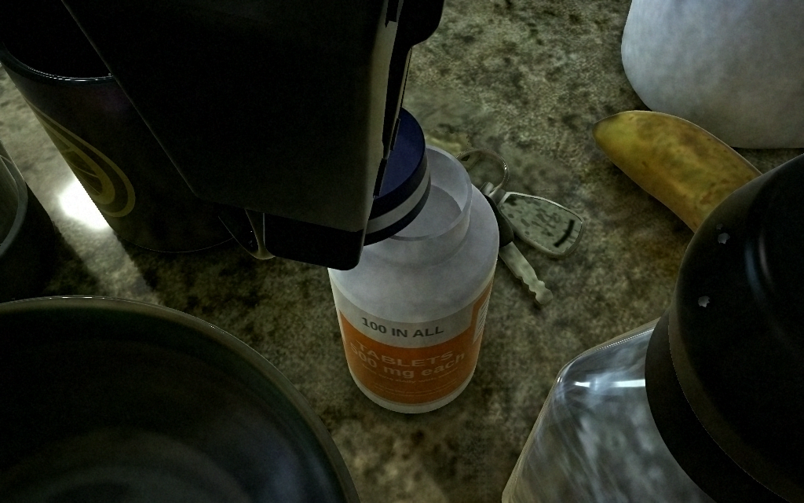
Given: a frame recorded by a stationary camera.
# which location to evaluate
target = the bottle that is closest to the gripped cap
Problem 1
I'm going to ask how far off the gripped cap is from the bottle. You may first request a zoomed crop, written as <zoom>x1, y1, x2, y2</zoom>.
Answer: <zoom>200, 80, 590, 470</zoom>
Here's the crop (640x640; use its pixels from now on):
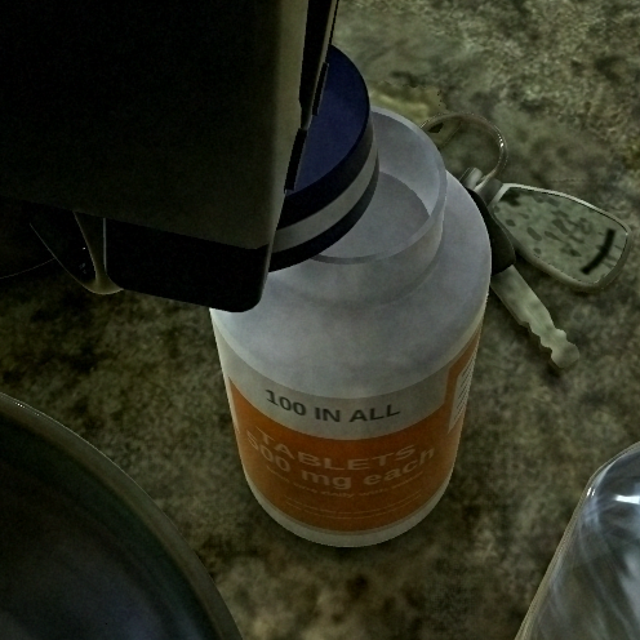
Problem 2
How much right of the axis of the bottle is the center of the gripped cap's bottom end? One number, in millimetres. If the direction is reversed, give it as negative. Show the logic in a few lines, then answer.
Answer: Bottom at [247, 175], bottle at [346, 179]
Gap along the axis ≈ 4.9 mm
Pushed straight on, it lands at [250, 194]
Its miss has a component of 97.1 px left
Scale that way ≈ 6.38 px/mm
Offset = 97.1 / 6.38 = 15.2 mm
Answer: -15.2
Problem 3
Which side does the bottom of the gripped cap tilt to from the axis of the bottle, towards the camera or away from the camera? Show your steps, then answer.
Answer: If it were straight, the gripped cap would be seen about 38° from end-on
It's seen about 44° from end-on
Its back end leans 44 - 38 = 6° away from the camera, so its bottom points towards the camera
Answer: Towards
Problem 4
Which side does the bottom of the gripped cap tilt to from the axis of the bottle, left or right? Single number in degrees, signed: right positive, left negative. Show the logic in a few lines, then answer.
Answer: Bottom at [247, 175]
10 mm back along its center line: [237, 127]
If it were straight, that would be at [242, 133]
The difference has a component of 4.2 px left
At about 6.89 px/mm, that's 4.2 / 6.89 = 0.6 mm
Its back end leans asin(0.6 / 10) = 3° that way, so its bottom points right
Answer: 3
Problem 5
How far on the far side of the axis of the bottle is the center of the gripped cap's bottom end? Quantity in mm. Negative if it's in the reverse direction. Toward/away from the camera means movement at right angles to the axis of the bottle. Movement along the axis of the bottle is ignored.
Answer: -1.6
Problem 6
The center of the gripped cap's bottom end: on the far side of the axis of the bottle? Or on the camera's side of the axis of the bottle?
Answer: Camera's side
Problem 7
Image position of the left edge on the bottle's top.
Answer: [244, 186]
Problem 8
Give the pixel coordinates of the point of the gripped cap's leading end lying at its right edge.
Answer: [378, 161]
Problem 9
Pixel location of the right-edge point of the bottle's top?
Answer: [447, 173]
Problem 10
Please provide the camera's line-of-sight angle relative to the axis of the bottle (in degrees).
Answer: 37°
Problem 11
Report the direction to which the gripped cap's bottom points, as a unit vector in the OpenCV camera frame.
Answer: [0.08, 0.62, 0.78]
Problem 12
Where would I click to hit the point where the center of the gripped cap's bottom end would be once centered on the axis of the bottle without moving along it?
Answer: [346, 160]
